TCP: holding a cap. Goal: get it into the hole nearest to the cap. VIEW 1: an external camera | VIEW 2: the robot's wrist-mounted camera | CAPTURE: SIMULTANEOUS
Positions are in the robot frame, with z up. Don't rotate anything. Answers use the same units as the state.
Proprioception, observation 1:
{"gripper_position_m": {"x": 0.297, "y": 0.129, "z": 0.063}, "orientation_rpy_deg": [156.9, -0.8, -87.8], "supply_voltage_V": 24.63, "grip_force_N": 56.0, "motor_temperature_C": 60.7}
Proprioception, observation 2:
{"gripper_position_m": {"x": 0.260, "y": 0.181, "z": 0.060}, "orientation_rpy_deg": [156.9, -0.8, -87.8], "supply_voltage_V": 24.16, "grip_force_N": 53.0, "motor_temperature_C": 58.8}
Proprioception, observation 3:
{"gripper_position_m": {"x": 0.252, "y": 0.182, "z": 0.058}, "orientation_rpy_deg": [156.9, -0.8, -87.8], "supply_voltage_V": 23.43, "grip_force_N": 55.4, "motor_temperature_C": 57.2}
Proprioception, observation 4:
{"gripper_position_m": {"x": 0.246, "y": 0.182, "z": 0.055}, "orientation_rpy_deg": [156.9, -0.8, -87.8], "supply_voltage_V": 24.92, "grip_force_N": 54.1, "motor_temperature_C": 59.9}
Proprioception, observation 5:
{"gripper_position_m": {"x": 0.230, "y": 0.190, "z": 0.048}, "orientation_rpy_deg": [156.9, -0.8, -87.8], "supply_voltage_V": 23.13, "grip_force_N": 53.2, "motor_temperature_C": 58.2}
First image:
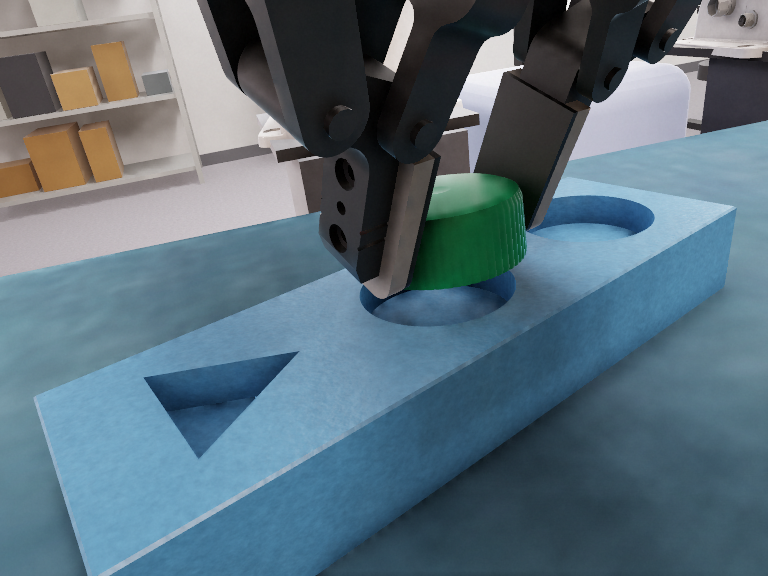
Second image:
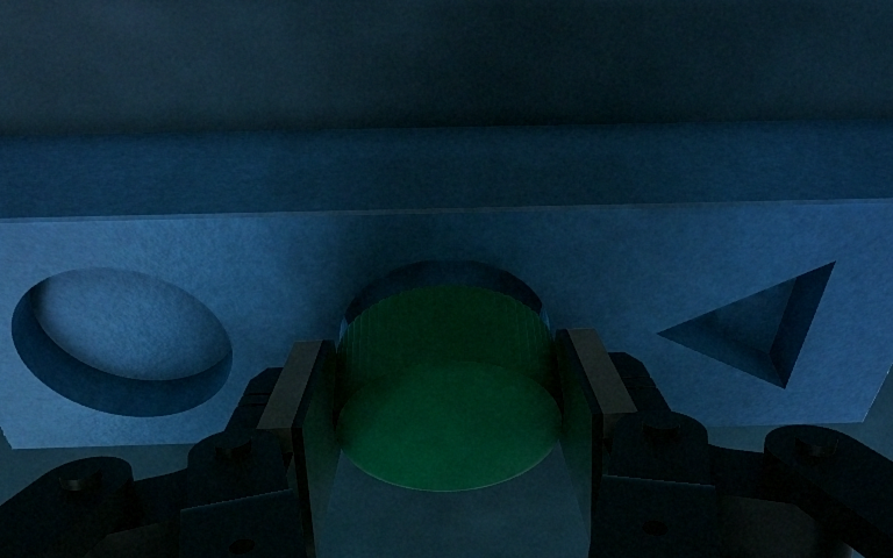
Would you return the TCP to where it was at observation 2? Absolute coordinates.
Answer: {"x": 0.260, "y": 0.181, "z": 0.060}
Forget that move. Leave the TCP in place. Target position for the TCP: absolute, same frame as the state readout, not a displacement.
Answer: {"x": 0.230, "y": 0.190, "z": 0.048}
